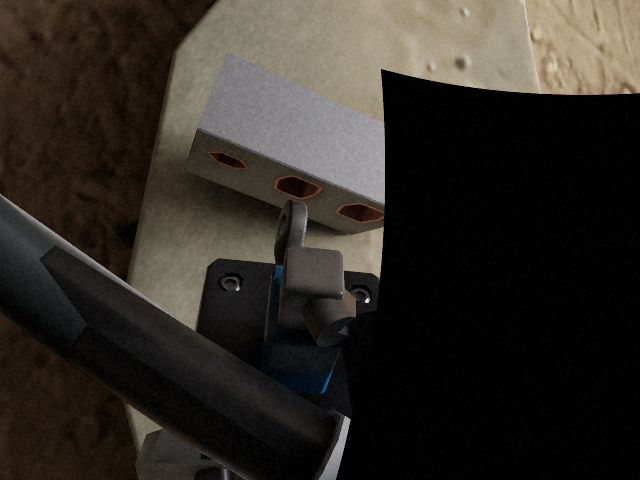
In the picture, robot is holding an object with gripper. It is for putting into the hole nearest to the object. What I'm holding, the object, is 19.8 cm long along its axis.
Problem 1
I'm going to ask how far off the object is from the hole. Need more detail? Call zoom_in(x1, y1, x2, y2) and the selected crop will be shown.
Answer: zoom_in(250, 140, 360, 250)
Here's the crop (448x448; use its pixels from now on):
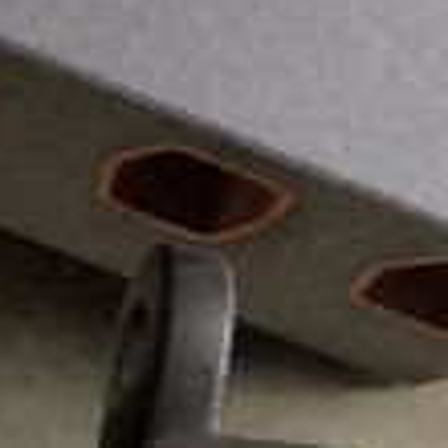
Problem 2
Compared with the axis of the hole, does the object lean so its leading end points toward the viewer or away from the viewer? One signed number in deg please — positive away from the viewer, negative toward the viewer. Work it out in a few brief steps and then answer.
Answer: If it were straight, the object would be seen about 77° from end-on
It's seen about 70° from end-on
Its back end leans 77 - 70 = 7° toward the viewer, so its leading end points away from the viewer
=> 7
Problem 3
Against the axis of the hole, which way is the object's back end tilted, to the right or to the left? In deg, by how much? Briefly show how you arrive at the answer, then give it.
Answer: Leading end at (179, 251)
10 mm back along its center line: (168, 366)
If it were straight, that would be at (141, 364)
The difference has a component of 26.2 px to the right
At about 12.32 px/mm, that's 26.2 / 12.32 = 2.1 mm
Its back end leans asin(2.1 / 10) = 12° that way, so its leading end points to the left
=> 12° right
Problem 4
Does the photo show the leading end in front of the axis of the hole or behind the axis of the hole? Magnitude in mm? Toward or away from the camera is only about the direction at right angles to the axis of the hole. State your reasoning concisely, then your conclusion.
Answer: Leading end at (179, 251), hole at (187, 194)
Gap along the axis ≈ 6.9 mm
Pushed straight in, it lands at (205, 174)
Its miss has a component of 24.7 px toward the viewer
Scale that way ≈ 3.02 px/mm
Offset = 24.7 / 3.02 = 8.2 mm
=> 8.2 mm in front
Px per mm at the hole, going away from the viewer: 2.9
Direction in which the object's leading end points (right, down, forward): [0.08, -0.96, 0.28]
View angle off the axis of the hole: 76°
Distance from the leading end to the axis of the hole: 8.2 mm
